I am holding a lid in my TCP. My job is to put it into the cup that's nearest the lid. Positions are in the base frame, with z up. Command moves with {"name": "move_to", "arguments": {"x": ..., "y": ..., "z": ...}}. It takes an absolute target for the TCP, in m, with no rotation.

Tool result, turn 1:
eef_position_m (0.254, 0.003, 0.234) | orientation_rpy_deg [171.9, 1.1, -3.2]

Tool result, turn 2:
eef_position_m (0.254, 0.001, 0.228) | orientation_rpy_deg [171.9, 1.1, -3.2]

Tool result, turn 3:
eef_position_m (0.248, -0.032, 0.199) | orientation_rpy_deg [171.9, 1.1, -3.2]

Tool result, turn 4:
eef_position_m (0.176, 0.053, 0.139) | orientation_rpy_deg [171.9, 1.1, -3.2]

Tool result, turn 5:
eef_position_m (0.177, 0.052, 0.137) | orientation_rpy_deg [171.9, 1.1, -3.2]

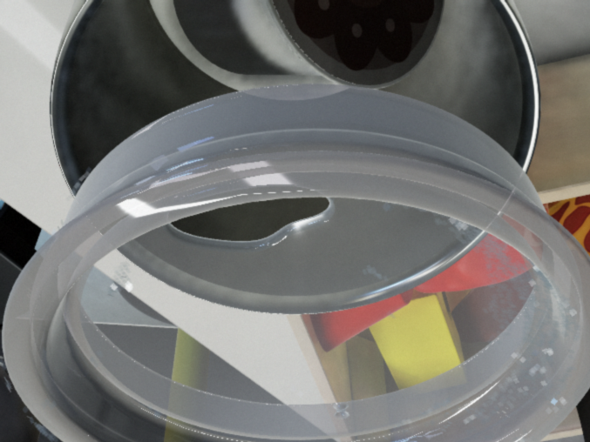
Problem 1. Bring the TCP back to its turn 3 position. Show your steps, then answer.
Now at (0.177, 0.052, 0.137)
Move by (0.071, -0.084, 0.062)
x: 0.177 + 0.071 = 0.248
y: 0.052 - 0.084 = -0.032
z: 0.137 + 0.062 = 0.199
Final answer: {"name": "move_to", "arguments": {"x": 0.248, "y": -0.032, "z": 0.199}}
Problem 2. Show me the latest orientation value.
[171.9, 1.1, -3.2]
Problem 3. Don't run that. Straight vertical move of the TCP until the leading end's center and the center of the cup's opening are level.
{"name": "move_to", "arguments": {"x": 0.177, "y": 0.052, "z": 0.116}}
